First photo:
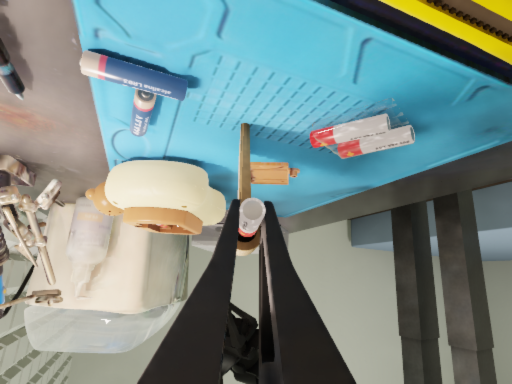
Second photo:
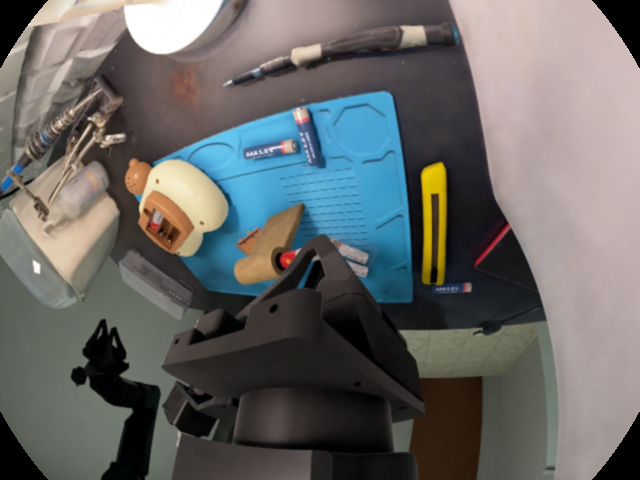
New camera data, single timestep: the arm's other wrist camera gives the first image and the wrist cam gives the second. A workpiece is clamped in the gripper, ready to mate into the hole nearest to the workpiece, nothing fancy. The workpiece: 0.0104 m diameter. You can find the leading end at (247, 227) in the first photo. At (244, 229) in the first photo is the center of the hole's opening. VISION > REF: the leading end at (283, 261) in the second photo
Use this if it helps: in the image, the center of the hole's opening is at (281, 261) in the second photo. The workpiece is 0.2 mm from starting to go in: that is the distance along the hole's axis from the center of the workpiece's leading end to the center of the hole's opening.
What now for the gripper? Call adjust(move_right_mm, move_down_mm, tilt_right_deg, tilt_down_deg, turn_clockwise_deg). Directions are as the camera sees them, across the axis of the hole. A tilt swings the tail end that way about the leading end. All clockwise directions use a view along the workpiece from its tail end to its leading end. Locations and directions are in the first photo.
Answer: adjust(-1.2, 1.1, 0, 0, 0)
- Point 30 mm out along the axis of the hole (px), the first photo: (248, 219)
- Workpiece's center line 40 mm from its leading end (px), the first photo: (252, 212)
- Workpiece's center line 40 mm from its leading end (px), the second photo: (330, 247)
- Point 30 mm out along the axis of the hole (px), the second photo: (316, 252)
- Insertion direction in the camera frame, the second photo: [-0.81, 0.25, 0.53]
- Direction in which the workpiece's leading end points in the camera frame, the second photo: [-0.81, 0.26, 0.53]
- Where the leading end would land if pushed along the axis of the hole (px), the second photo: (283, 261)
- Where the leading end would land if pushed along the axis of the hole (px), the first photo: (247, 227)
